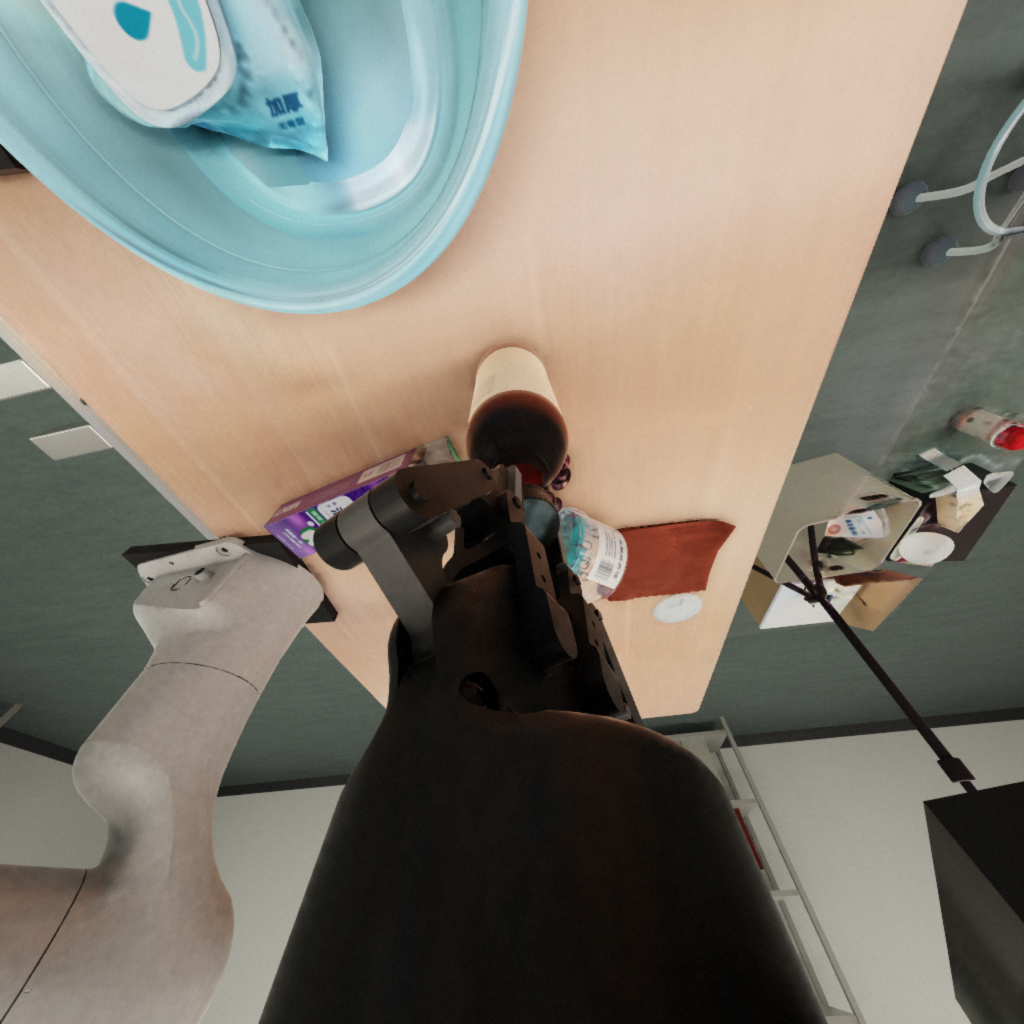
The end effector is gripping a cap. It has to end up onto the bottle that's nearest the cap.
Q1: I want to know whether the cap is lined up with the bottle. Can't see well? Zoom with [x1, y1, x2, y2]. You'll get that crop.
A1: [440, 430, 580, 570]
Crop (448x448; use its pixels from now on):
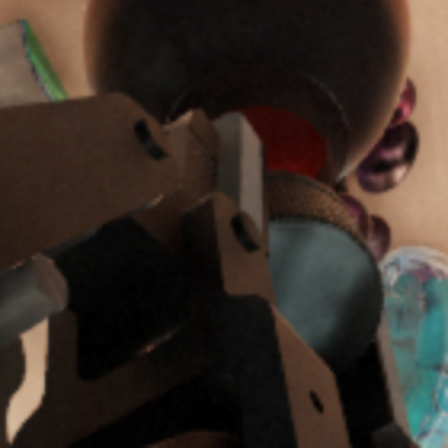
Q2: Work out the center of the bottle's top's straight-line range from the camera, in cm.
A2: 19.1 cm
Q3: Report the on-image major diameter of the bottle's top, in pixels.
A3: 185 px
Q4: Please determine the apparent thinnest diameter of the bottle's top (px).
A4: 157 px
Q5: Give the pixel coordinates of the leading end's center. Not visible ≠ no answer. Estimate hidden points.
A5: [265, 261]
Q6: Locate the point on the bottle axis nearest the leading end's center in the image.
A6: [263, 235]
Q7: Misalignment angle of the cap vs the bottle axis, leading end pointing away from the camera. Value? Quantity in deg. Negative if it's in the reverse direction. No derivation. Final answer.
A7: 13
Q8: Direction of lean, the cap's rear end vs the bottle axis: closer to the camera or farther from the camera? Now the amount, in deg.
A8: closer, 13°
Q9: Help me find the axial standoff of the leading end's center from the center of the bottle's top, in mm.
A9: 24.7 mm
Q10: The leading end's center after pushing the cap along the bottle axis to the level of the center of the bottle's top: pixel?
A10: [258, 173]
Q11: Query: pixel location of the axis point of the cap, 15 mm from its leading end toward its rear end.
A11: [282, 304]
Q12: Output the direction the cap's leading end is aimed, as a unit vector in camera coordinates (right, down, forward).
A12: [-0.13, -0.42, 0.90]
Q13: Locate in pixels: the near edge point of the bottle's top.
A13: [248, 65]
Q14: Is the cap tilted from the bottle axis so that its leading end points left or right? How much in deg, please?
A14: left, 7°
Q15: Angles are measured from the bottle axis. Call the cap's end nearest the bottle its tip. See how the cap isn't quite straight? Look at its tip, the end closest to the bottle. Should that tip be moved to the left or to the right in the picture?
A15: Right
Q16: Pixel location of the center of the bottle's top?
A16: [255, 148]
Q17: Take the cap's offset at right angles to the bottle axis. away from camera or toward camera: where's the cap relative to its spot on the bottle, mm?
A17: away from camera, 5.1 mm
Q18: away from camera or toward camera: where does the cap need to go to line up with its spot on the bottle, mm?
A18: toward camera, 5.1 mm
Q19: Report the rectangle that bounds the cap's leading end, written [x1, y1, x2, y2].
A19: [168, 169, 360, 346]
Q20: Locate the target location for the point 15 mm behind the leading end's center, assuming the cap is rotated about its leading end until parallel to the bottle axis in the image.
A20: [270, 324]
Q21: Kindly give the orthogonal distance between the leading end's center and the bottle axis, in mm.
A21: 5.1 mm
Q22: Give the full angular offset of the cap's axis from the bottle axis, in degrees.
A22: 15°
